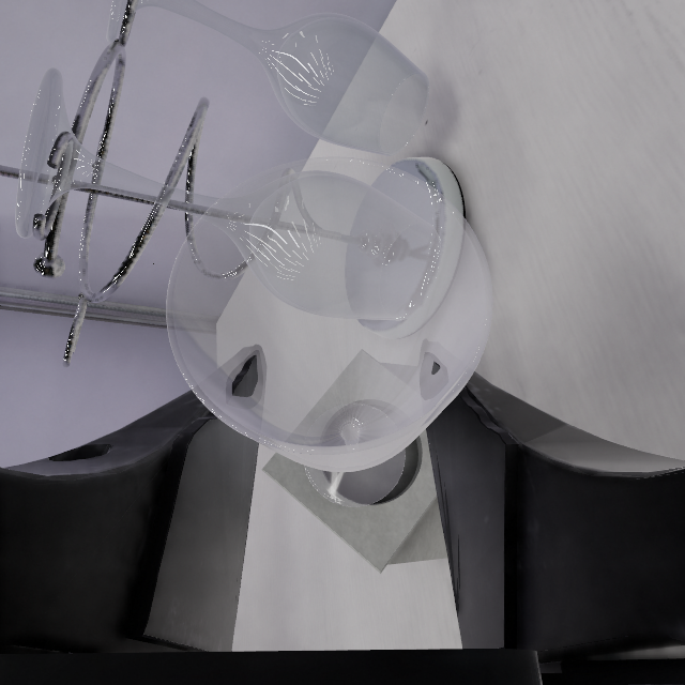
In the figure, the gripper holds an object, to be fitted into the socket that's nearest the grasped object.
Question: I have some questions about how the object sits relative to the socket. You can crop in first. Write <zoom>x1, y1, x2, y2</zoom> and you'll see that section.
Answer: <zoom>240, 330, 490, 580</zoom>
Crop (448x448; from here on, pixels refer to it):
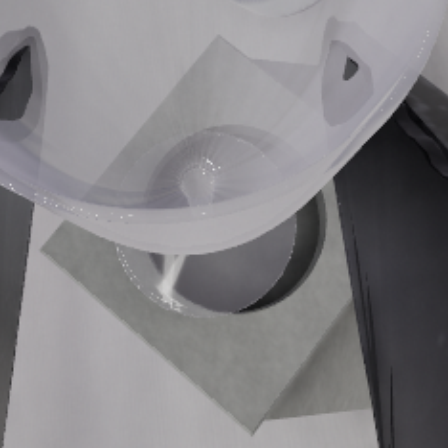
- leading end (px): (204, 221)
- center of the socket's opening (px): (233, 216)
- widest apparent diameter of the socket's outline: 190 px
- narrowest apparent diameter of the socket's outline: 184 px
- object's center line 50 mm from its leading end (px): (199, 194)
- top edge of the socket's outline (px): (232, 124)
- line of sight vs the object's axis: 8°
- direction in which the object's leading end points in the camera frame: [0.04, 0.35, 0.94]
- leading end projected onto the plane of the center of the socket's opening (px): (204, 223)

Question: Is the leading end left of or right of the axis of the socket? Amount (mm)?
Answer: left, 9.5 mm

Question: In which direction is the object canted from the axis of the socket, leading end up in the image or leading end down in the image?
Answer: down

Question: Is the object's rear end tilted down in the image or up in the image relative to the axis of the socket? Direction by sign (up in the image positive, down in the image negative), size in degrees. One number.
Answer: 4

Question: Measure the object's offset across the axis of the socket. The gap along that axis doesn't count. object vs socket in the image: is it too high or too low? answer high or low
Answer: low

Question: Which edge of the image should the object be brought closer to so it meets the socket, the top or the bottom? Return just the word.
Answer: top

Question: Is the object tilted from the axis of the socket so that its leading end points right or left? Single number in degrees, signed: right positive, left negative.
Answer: 1
